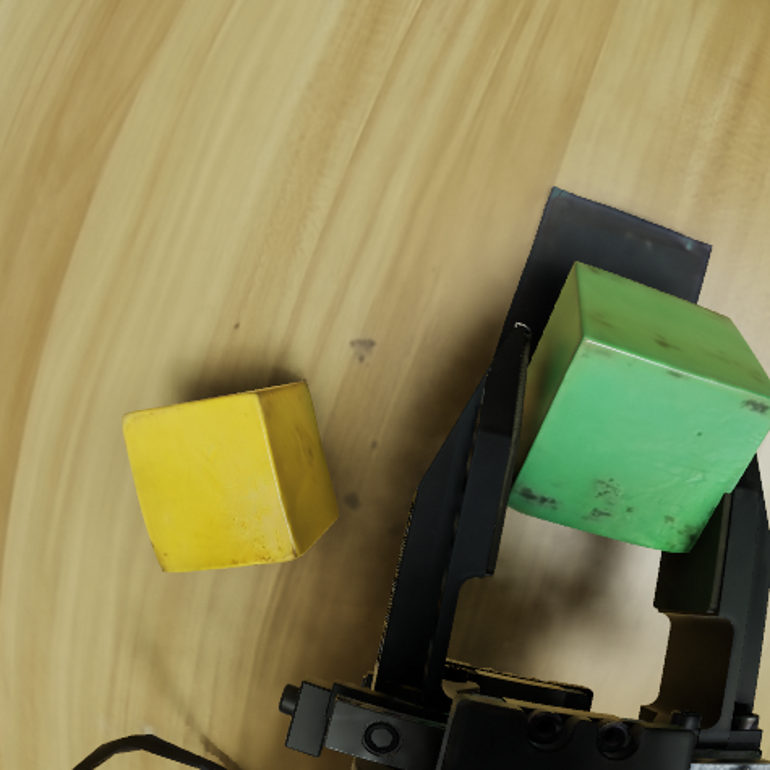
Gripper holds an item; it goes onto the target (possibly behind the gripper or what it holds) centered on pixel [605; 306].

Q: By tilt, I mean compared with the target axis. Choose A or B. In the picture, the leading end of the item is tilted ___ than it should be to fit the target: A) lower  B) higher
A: B
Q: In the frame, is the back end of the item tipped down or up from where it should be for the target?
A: down
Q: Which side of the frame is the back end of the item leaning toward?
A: Left
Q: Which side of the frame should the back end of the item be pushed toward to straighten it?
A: Right
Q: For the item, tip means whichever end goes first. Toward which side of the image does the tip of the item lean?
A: Right
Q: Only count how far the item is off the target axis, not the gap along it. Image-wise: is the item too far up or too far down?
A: Too far down
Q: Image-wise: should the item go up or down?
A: Up
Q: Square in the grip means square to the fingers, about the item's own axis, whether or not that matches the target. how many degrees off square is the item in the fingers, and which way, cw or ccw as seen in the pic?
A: 3° cw
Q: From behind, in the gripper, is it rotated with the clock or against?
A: with
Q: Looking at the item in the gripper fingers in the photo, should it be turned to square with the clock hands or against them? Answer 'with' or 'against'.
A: against
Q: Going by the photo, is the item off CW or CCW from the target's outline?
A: It's off 3° CW.
